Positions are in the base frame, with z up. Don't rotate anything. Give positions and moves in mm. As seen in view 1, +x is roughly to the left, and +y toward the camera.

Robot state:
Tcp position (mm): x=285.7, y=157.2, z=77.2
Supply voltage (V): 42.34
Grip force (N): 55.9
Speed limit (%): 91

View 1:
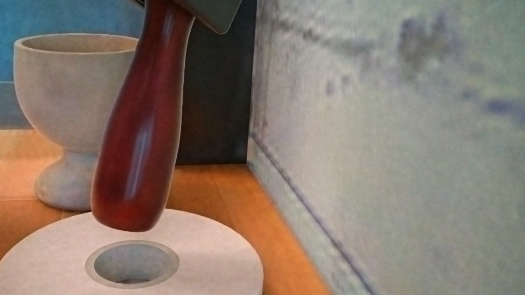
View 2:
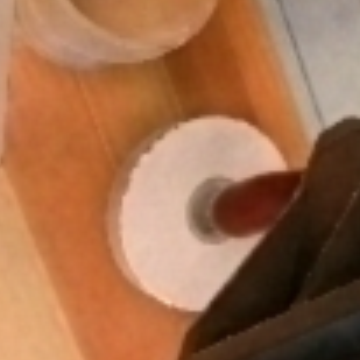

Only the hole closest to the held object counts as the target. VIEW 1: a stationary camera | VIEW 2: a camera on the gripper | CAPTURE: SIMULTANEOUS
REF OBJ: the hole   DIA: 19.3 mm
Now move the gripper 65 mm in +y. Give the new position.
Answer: x=285.7, y=222.2, z=77.2
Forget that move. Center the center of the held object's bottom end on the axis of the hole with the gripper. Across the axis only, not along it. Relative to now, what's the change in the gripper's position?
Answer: x=-2.2, y=0.1, z=0.0
